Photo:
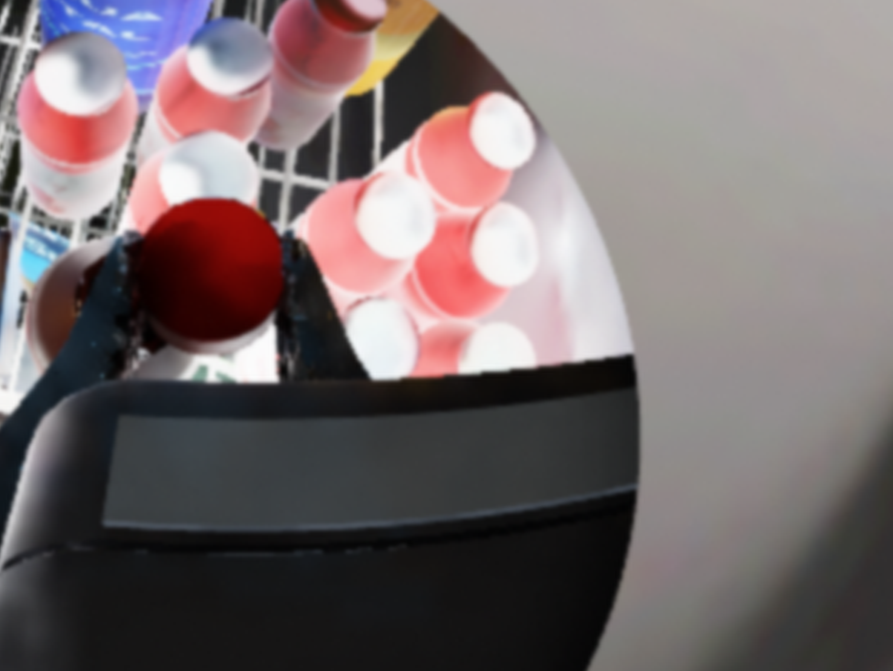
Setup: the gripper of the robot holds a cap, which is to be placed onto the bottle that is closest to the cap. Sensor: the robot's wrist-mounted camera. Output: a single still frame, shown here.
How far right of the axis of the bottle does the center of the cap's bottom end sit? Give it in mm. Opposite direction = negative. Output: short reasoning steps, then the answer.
Lower end at (210, 283), bottle at (132, 296)
Gap along the axis ≈ 13.5 mm
Pushed straight on, it lands at (198, 294)
Its miss has a component of 65.8 px right
Scale that way ≈ 4.45 px/mm
Offset = 65.8 / 4.45 = 14.8 mm
Final answer: 14.8
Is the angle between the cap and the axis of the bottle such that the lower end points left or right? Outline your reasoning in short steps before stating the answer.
Lower end at (210, 283)
10 mm back along its center line: (211, 273)
If it were straight, that would be at (220, 273)
The difference has a component of 9.4 px left
At about 5.04 px/mm, that's 9.4 / 5.04 = 1.9 mm
Its back end leans asin(1.9 / 10) = 11° that way, so its lower end points right
Final answer: Right
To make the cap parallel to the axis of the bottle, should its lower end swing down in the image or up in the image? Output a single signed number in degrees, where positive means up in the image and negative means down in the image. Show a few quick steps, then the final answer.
Lower end at (210, 283)
10 mm back along its center line: (211, 273)
If it were straight, that would be at (220, 273)
The difference has a component of 0.0 px up in the image
At about 4.95 px/mm, that's 0.0 / 4.95 = 0.0 mm
Its back end leans asin(0.0 / 10) = 0° that way
Final answer: 0
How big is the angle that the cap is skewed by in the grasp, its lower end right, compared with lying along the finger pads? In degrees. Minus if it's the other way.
0
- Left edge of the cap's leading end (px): (135, 283)
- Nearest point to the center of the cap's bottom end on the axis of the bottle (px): (139, 284)
